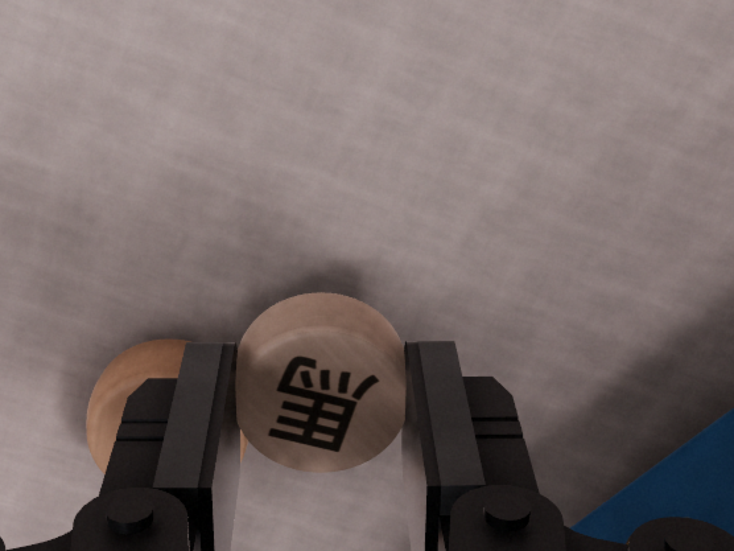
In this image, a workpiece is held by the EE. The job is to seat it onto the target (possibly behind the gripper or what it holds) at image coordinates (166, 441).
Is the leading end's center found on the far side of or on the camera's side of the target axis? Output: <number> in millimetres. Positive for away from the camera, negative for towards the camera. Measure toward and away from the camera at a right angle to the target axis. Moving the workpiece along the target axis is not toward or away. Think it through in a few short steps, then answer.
Leading end at (321, 362), target at (166, 441)
Gap along the axis ≈ 3.0 mm
Pushed straight on, it lands at (321, 351)
Its miss has a component of 101.4 px towards the camera
Scale that way ≈ 5.5 px/mm
Offset = 101.4 / 5.5 = 18.4 mm
Final answer: -18.4
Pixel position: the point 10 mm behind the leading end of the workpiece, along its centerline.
(321, 402)
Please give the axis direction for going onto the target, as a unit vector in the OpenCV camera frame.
[-0.03, -0.47, 0.88]
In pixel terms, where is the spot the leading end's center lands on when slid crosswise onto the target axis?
(164, 453)
